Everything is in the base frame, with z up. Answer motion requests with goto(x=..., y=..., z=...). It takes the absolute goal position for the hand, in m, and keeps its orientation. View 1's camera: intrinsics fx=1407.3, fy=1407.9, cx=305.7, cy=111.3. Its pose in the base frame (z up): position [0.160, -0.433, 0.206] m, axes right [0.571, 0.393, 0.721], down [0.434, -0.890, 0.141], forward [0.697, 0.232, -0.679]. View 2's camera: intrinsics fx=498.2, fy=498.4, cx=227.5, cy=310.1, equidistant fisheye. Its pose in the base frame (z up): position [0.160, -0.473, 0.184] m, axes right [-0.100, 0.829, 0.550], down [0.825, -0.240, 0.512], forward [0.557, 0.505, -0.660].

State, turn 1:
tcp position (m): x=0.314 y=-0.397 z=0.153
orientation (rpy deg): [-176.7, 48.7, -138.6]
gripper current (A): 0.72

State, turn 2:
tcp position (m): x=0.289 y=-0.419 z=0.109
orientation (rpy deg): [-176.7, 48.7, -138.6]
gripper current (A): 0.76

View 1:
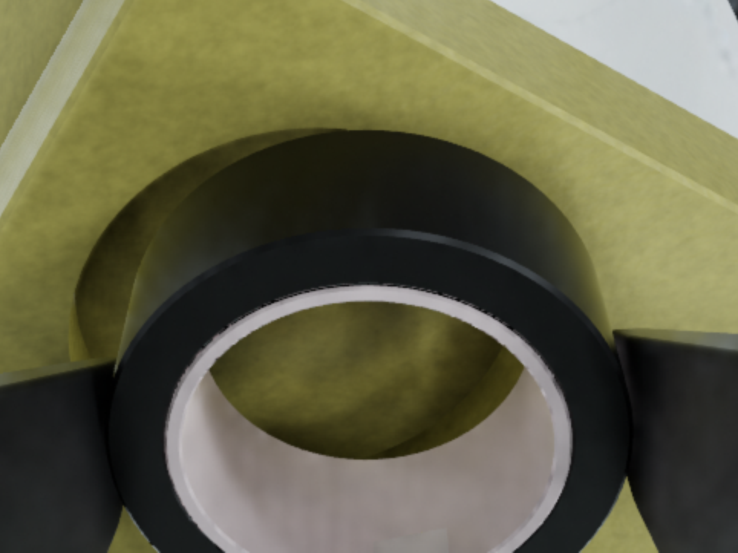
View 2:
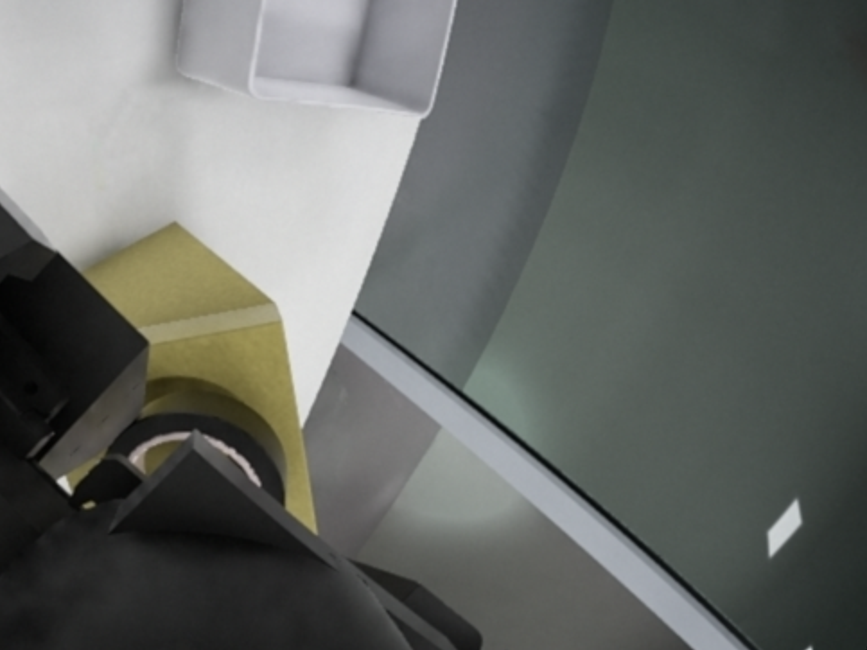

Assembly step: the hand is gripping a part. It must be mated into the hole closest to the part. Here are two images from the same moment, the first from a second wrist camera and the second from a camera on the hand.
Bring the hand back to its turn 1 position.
goto(x=0.314, y=-0.397, z=0.153)
